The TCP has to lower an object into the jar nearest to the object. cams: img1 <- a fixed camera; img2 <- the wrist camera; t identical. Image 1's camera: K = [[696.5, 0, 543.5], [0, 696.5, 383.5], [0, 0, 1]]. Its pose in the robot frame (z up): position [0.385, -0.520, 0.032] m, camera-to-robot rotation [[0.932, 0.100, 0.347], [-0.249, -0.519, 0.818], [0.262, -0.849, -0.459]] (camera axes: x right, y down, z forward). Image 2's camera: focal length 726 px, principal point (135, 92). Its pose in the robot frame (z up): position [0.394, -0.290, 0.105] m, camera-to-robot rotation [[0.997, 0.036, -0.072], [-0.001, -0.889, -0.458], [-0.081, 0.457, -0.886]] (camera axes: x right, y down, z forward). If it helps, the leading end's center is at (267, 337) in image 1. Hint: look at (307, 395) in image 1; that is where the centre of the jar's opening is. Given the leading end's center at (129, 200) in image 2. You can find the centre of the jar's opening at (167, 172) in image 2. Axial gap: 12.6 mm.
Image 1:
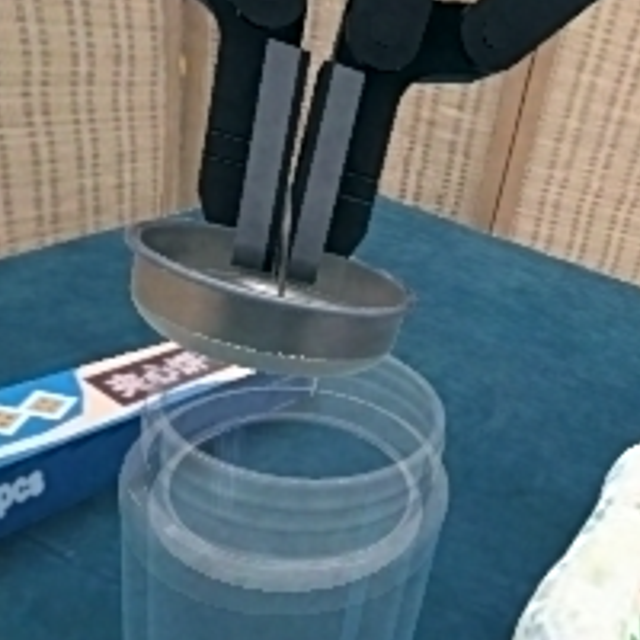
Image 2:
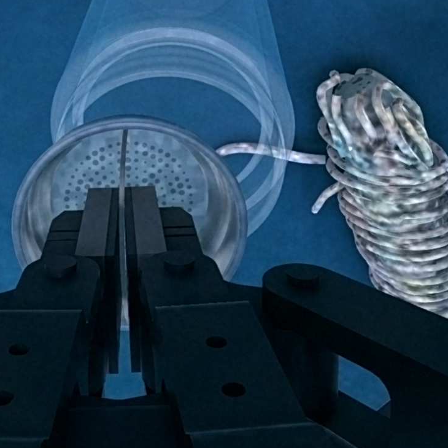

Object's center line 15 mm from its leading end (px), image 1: (283, 263)
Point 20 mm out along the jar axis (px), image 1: (318, 308)
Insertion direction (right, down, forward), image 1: [-0.26, 0.85, 0.46]
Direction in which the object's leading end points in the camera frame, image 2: [-0.02, -0.31, 0.95]
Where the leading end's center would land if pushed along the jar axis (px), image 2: (133, 171)
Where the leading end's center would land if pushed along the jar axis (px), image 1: (262, 391)
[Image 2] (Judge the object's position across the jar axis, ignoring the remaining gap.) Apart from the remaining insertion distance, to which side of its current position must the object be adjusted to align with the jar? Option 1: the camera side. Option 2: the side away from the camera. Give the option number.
1
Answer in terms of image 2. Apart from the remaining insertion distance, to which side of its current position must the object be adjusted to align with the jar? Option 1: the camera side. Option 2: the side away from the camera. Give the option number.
1
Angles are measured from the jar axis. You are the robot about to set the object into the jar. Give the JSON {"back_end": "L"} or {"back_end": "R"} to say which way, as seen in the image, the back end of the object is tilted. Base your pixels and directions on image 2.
{"back_end": "R"}
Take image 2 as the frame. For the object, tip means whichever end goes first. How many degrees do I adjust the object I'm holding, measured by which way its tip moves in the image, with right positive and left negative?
5°
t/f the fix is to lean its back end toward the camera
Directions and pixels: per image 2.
false
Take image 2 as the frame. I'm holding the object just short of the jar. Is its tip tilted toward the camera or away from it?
Away from the camera.
